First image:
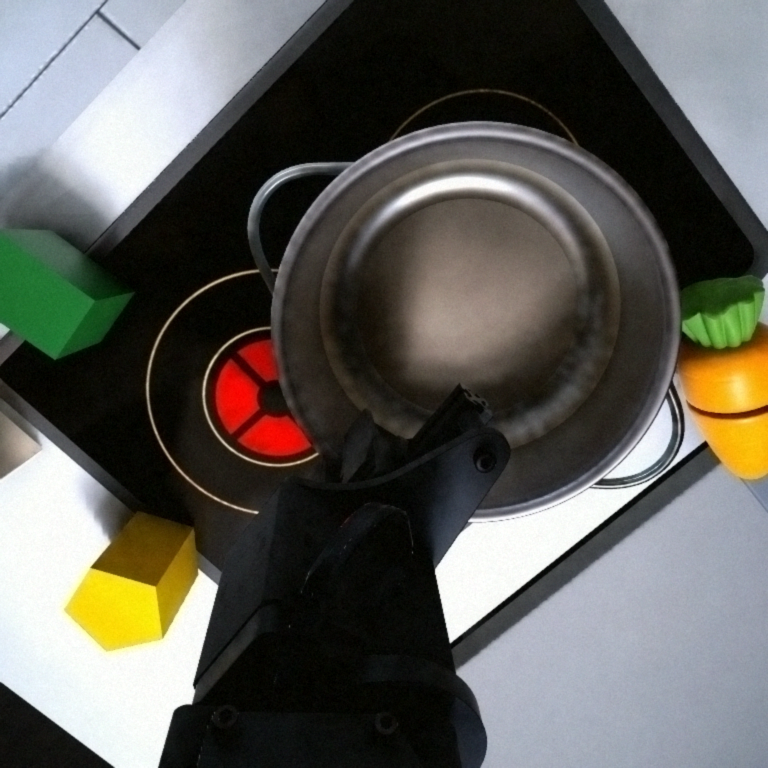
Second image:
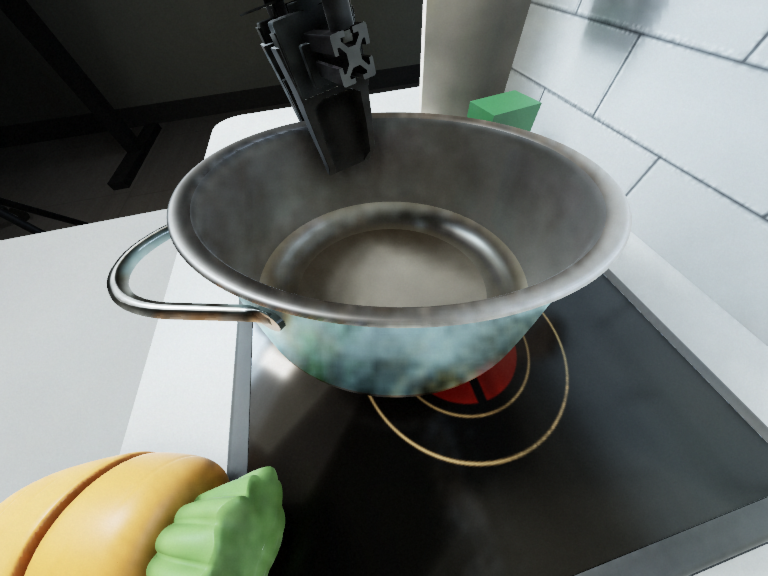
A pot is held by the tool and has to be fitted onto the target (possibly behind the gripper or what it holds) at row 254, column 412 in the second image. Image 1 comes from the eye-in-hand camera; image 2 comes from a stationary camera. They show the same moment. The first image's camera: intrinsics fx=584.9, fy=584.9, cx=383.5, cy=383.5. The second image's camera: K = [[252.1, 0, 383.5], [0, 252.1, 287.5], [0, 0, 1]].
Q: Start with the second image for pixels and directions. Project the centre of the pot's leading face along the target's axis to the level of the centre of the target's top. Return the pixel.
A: [392, 299]
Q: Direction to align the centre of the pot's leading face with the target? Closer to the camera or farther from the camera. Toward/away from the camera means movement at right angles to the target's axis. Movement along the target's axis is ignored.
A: farther
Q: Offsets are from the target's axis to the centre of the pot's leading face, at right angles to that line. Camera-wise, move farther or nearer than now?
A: Farther
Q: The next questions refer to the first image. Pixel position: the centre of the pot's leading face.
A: [464, 312]
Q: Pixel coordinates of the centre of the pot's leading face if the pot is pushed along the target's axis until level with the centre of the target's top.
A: [458, 308]
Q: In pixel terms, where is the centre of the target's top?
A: [379, 315]
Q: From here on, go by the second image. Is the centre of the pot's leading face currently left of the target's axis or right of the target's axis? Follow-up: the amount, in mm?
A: 10.5 mm left
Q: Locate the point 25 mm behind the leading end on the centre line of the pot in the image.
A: [392, 236]
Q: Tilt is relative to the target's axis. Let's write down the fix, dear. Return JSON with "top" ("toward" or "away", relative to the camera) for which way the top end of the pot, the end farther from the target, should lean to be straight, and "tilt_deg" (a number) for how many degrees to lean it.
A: {"top": "toward", "tilt_deg": 9}
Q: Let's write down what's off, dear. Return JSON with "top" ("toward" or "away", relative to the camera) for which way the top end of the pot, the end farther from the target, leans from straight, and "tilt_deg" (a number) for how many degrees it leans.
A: {"top": "away", "tilt_deg": 9}
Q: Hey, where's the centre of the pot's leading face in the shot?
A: [391, 281]
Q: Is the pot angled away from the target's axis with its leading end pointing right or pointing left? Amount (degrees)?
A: 2° left
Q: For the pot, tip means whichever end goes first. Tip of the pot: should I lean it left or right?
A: Right.
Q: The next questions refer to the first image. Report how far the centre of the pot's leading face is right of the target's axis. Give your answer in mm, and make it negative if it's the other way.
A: 32.5
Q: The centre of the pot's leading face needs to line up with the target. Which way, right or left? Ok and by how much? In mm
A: 32.5 mm left
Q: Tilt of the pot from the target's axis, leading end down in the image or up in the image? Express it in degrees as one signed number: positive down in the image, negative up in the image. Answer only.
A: -2
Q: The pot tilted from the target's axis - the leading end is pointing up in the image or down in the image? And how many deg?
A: 2° up
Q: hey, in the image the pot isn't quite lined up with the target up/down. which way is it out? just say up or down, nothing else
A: up
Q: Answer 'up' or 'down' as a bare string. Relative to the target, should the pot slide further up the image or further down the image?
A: down
